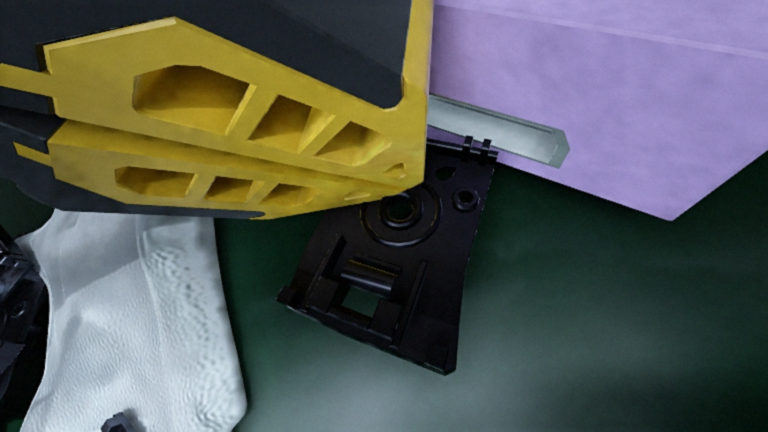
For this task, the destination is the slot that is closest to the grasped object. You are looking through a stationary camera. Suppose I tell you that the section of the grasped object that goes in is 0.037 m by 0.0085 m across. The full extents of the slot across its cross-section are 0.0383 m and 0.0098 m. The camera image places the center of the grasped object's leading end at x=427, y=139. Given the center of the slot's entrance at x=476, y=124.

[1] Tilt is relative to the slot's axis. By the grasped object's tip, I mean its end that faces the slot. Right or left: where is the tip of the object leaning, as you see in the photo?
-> left
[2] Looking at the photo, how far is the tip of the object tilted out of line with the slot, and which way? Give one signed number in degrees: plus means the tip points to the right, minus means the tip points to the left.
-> -10.2°
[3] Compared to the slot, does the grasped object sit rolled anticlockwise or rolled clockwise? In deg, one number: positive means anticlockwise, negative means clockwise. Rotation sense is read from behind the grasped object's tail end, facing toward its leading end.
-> 0.4
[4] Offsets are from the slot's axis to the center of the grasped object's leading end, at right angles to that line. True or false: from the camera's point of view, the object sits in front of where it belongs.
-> False
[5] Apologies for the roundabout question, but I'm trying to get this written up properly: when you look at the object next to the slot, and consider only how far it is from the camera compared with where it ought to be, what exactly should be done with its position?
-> Move it closer to the camera
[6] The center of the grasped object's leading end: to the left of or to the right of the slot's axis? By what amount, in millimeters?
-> Left, 8 mm
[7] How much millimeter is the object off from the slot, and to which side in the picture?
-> 8 mm to the left
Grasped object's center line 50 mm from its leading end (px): x=351, y=319
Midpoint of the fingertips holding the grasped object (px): x=414, y=170
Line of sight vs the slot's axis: 44.4°
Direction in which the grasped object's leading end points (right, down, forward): [0.37, -0.83, 0.42]
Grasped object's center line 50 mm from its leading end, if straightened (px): x=313, y=298
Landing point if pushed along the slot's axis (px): x=437, y=126
